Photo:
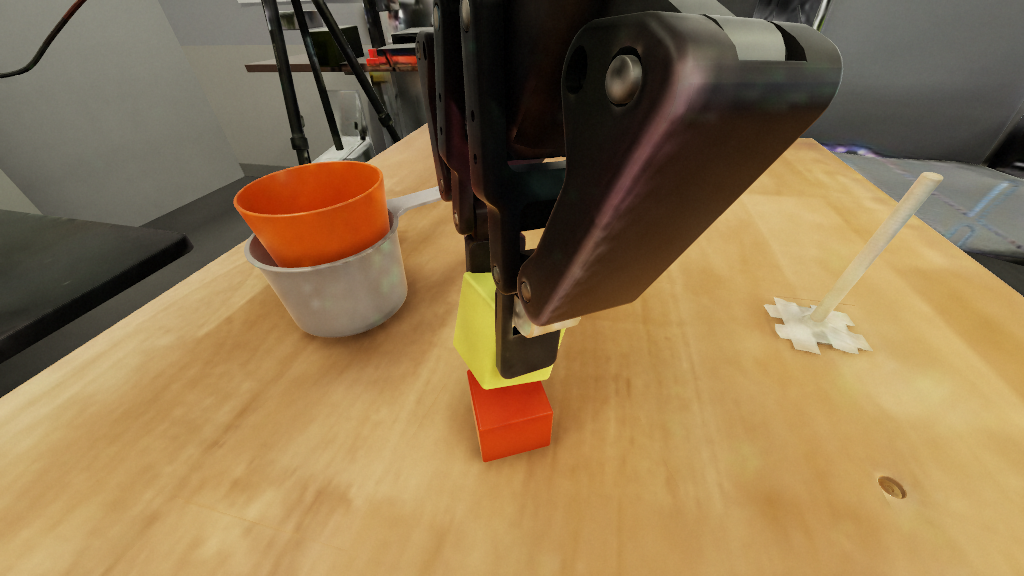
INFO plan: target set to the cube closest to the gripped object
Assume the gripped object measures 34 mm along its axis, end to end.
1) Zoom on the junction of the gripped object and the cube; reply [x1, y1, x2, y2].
[400, 290, 590, 480]
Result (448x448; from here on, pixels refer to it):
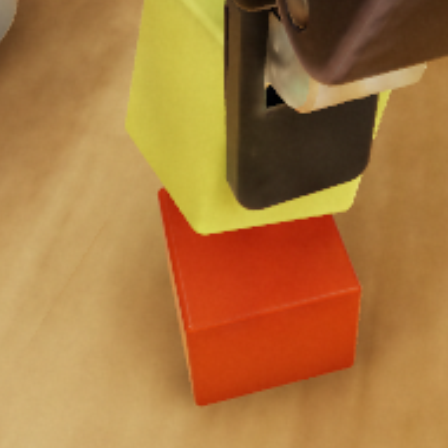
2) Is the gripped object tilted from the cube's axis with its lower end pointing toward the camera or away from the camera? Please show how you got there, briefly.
Lower end at (234, 168)
10 mm back along its center line: (245, 123)
If it were straight, that would be at (231, 128)
The difference has a component of 6.4 px away from the camera
At about 4.47 px/mm, that's 6.4 / 4.47 = 1.4 mm
Its top leans asin(1.4 / 10) = 8° that way, so its lower end points toward the camera
Answer: toward
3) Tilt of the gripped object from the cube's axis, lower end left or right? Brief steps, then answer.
Lower end at (234, 168)
10 mm back along its center line: (245, 123)
If it were straight, that would be at (231, 128)
The difference has a component of 14.3 px right
At about 6.02 px/mm, that's 14.3 / 6.02 = 2.4 mm
Its top leans asin(2.4 / 10) = 14° that way, so its lower end points left
Answer: left
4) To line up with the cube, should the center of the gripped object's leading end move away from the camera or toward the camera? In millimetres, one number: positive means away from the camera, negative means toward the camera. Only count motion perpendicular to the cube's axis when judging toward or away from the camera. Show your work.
Lower end at (234, 168), cube at (253, 233)
Gap along the axis ≈ 22.2 mm
Pushed straight on, it lands at (239, 245)
Its miss has a component of 10.3 px toward the camera
Scale that way ≈ 4.46 px/mm
Offset = 10.3 / 4.46 = 2.3 mm
Answer: 2.3
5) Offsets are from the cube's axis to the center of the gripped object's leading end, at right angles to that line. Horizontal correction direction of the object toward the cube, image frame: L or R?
R
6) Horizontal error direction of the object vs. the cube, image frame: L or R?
L
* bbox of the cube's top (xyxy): [155, 152, 363, 333]
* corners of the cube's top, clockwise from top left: (155, 186), (308, 152), (363, 287), (186, 333)
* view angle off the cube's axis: 36 deg
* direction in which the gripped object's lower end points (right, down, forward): [-0.20, 0.85, 0.48]
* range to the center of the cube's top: 16.8 cm
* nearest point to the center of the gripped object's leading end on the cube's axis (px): (249, 157)
